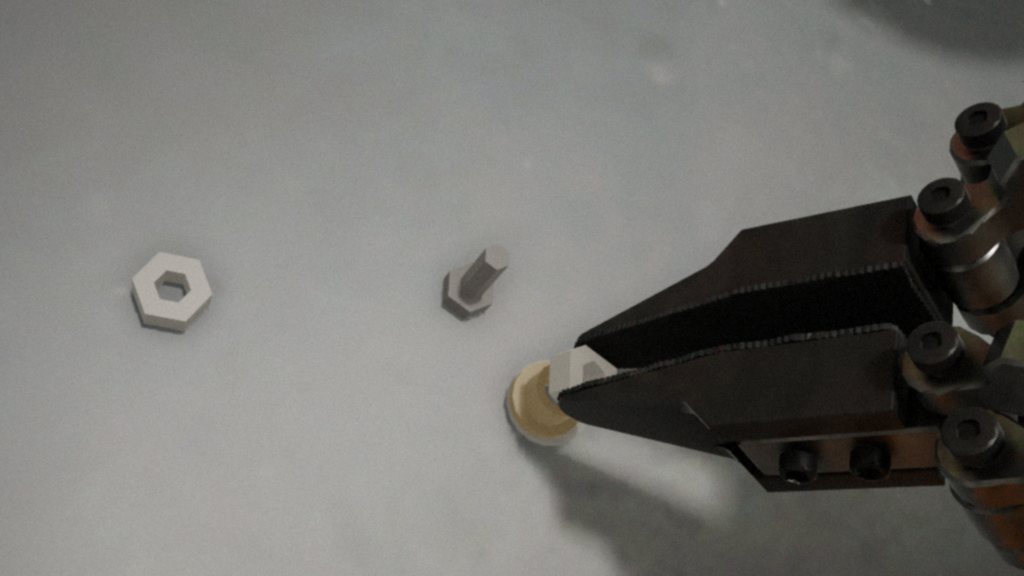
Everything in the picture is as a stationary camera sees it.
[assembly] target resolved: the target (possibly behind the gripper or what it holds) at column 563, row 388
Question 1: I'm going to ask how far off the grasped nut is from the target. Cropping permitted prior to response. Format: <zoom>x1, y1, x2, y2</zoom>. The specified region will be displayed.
<zoom>500, 330, 610, 440</zoom>
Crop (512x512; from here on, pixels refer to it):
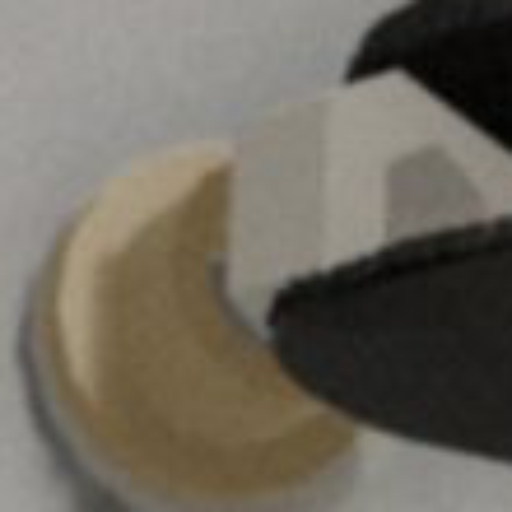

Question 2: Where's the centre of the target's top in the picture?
(293, 272)

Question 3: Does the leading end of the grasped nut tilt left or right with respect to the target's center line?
Left

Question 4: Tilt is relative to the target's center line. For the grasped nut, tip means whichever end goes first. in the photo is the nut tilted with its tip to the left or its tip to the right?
left

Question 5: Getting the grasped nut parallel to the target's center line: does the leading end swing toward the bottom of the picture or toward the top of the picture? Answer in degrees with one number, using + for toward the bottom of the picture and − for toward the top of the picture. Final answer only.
1

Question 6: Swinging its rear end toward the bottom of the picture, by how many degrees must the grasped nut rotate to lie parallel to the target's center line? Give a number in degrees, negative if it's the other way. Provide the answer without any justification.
-1

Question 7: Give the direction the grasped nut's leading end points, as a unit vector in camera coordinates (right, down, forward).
[-0.66, 0.26, 0.70]

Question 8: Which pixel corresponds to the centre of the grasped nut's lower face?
(340, 247)

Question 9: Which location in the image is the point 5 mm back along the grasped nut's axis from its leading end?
(436, 219)

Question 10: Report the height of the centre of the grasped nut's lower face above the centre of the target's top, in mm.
5 mm

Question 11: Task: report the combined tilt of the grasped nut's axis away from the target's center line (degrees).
22°
